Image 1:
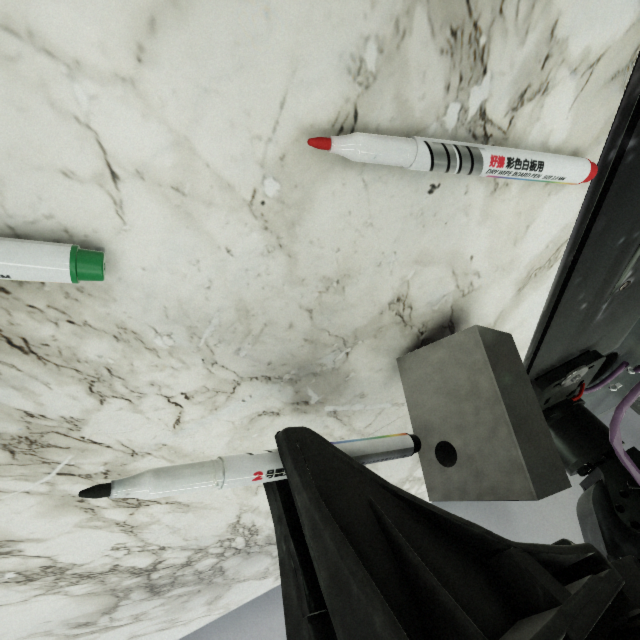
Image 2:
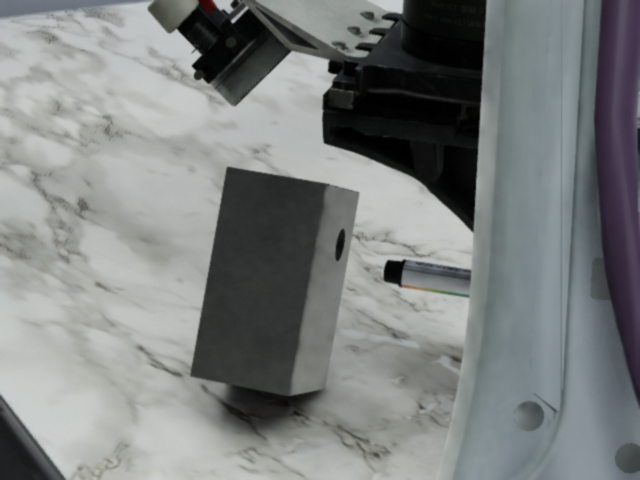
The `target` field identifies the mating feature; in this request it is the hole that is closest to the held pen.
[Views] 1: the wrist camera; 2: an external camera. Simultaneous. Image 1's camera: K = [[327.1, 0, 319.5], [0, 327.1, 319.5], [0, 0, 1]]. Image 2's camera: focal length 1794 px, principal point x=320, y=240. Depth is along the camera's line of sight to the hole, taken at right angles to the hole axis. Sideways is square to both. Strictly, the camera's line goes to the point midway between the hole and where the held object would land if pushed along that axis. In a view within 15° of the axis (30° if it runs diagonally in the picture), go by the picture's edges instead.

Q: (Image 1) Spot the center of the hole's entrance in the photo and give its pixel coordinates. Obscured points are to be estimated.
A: x=445, y=453
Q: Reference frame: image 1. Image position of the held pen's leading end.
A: x=414, y=443
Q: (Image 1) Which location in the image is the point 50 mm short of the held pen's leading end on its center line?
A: x=338, y=454
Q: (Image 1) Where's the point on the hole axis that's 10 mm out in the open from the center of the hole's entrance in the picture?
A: x=434, y=455
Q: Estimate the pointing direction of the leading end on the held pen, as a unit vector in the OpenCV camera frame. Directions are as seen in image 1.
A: [0.80, 0.13, 0.59]
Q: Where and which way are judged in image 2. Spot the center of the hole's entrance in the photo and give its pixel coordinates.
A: x=340, y=244
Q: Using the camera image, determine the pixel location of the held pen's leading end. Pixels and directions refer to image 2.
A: x=386, y=270
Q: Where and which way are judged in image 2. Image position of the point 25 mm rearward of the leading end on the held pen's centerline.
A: x=448, y=280
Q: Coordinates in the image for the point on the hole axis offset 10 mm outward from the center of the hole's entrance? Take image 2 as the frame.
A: x=364, y=249
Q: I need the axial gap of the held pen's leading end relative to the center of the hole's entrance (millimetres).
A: 19.2 mm
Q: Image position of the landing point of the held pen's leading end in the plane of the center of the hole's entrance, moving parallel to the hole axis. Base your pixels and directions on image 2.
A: x=338, y=262
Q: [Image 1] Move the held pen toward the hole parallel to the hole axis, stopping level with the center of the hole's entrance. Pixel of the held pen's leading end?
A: x=437, y=440
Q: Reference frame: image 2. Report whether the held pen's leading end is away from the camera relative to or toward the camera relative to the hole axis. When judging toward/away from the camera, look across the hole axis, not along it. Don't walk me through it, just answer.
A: Away
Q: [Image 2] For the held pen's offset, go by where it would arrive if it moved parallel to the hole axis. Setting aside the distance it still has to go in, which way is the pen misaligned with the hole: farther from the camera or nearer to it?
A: Farther
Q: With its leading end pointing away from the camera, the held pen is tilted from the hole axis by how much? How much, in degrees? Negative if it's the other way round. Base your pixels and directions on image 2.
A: 0
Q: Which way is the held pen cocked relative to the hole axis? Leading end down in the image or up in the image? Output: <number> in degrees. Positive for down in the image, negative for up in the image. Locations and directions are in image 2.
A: 1
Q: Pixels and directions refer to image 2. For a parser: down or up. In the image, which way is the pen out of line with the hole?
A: down
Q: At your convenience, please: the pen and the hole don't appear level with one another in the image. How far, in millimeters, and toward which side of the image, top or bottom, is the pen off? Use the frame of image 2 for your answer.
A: Toward the bottom, 6.8 mm
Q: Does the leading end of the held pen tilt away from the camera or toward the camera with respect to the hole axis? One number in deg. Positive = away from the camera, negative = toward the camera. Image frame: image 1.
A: 0
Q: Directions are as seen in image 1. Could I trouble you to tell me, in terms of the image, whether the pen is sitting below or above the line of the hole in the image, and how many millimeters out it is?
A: Above, 6.8 mm
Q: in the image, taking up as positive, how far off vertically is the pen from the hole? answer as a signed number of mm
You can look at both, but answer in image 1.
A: +6.8 mm
